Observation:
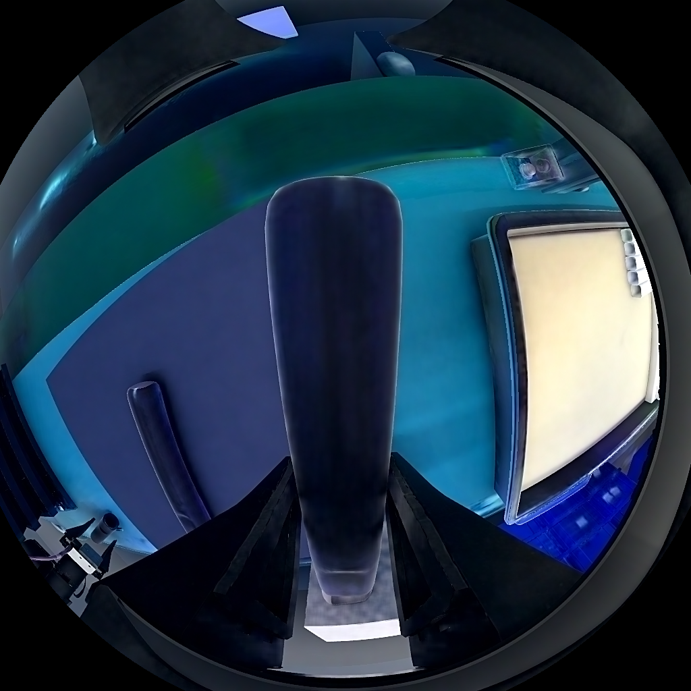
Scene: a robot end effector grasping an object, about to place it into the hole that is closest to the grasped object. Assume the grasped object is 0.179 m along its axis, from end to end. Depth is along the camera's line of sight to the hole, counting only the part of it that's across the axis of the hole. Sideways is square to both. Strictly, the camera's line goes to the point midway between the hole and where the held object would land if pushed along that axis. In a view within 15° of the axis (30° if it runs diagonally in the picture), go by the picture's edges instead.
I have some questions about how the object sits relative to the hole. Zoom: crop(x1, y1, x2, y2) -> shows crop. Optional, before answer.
crop(170, 370, 420, 620)
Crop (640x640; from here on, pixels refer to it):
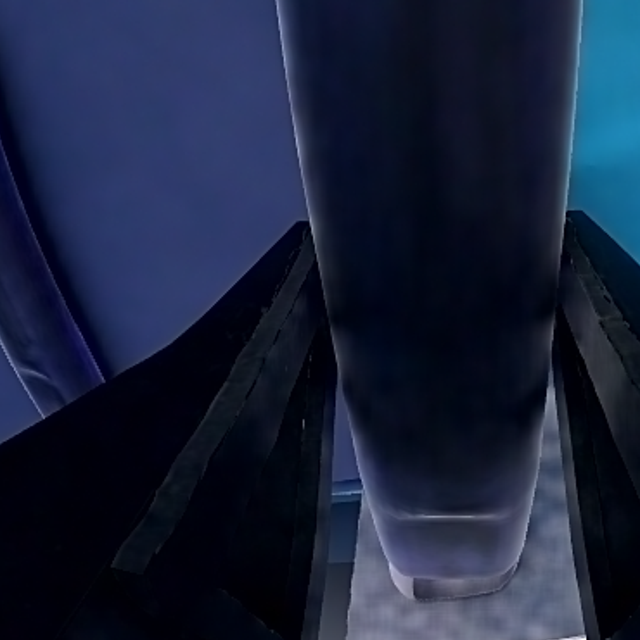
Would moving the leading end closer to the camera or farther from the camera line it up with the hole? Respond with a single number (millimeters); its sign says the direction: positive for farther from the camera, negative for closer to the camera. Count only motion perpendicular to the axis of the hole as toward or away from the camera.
4.8
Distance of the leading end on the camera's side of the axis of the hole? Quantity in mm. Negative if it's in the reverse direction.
4.8
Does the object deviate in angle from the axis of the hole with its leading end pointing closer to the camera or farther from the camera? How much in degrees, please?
farther, 13 deg
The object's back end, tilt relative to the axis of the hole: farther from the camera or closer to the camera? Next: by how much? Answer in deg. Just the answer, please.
closer, 13 deg
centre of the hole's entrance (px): (453, 550)
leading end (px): (452, 528)
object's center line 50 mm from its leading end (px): (447, 433)
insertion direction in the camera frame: [0.28, 0.94, 0.19]
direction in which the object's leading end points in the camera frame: [0.02, 0.95, 0.31]
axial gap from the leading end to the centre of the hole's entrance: 18.0 mm
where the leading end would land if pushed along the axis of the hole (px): (473, 557)
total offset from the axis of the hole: 5.7 mm
